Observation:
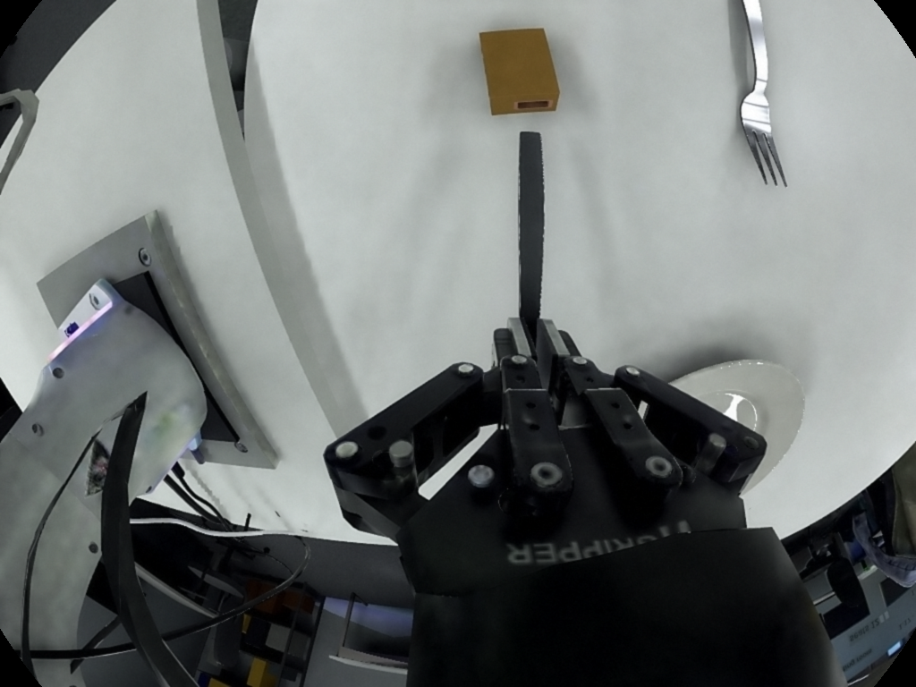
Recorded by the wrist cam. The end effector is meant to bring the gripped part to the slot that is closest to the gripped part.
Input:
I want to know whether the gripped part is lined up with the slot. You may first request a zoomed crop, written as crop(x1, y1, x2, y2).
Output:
crop(460, 90, 610, 240)
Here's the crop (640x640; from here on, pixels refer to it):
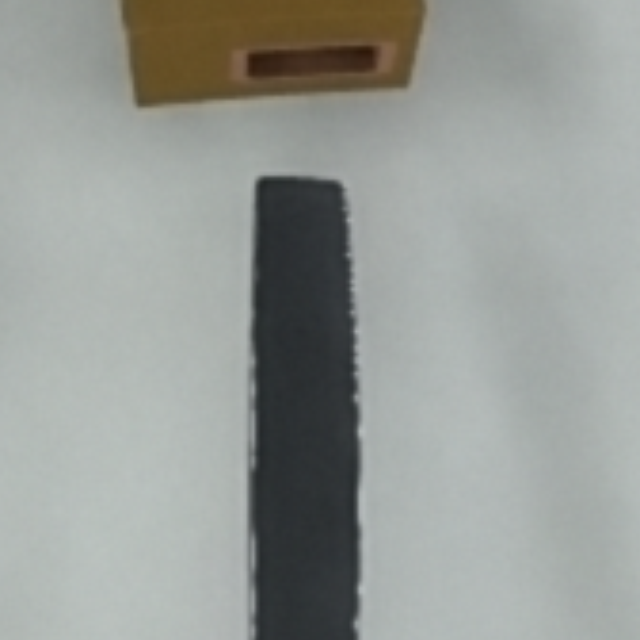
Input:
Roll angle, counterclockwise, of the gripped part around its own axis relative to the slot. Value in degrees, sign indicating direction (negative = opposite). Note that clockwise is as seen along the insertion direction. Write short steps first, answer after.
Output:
Across its leading end, its midline runs from [254, 180] to [344, 186]
Matched to the slot, that would run from [254, 181] to [345, 184]
So it's rolled about 5° clockwise
So: -5
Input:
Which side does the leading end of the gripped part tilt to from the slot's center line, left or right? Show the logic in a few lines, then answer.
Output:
Leading end at [299, 183]
50 mm back along its center line: [305, 609]
If it were straight, that would be at [360, 609]
The difference has a component of 54.0 px left
At about 9.4 px/mm, that's 54.0 / 9.4 = 5.7 mm
Its tail end leans asin(5.7 / 50) = 7° that way, so its leading end points right
So: right
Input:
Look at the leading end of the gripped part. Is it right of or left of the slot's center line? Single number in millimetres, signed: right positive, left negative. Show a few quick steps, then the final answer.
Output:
Leading end at [299, 183], slot at [313, 61]
Gap along the axis ≈ 14.1 mm
Pushed straight in, it lands at [281, 78]
Its miss has a component of 33.8 px left
Scale that way ≈ 8.79 px/mm
Offset = 33.8 / 8.79 = 3.8 mm
So: -3.8
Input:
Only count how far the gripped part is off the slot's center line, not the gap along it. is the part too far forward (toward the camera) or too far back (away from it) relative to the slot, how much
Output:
too far back, 3.0 mm
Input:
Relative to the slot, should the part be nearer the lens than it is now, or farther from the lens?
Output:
Nearer
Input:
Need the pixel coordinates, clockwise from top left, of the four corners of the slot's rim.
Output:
[246, 52], [381, 44], [376, 71], [246, 79]
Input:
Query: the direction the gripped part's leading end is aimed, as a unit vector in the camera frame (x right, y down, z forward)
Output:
[0.02, -0.99, -0.11]
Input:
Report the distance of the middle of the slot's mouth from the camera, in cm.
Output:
19.0 cm
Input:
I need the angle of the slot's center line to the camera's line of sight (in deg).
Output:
60
